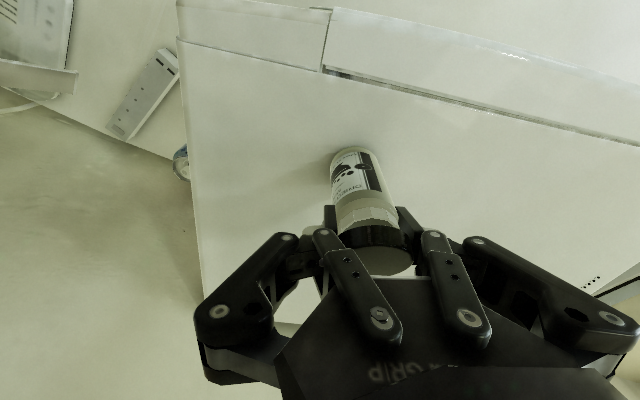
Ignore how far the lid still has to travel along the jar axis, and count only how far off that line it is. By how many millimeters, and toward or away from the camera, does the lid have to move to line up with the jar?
2.7 mm away from the camera.
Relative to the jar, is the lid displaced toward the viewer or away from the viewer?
Toward the viewer
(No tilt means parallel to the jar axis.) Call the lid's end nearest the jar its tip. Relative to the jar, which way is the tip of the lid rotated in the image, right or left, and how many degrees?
Right, 5 degrees
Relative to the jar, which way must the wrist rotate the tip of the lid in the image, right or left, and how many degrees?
Left, 5 degrees
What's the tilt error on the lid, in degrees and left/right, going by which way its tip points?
5° right
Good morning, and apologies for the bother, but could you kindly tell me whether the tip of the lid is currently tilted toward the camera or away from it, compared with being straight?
Toward
